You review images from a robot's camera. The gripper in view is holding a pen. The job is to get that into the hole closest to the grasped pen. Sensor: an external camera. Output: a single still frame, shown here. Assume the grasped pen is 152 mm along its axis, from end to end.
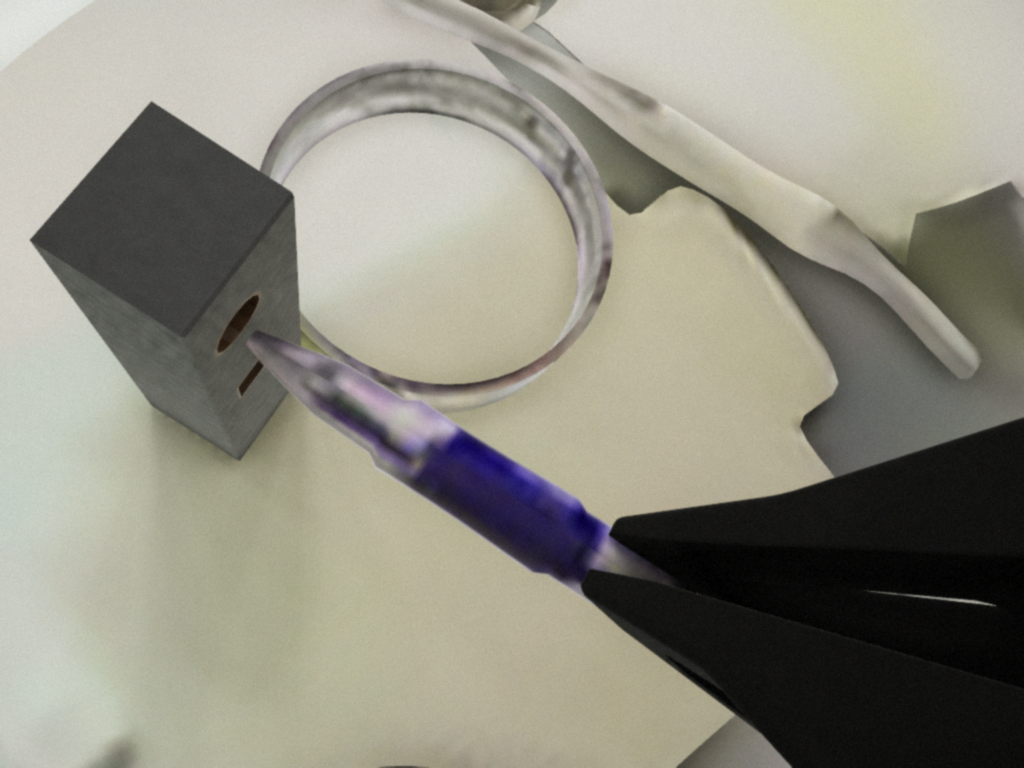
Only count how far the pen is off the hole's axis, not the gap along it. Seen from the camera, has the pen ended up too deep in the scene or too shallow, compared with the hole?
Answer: Too deep
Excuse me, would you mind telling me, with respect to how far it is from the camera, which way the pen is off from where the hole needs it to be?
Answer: Too far from the camera
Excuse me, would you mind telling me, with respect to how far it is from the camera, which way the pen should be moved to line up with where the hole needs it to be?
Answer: Nearer the camera
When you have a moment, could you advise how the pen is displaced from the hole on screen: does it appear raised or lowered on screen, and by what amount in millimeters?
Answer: Lowered, 0.7 mm
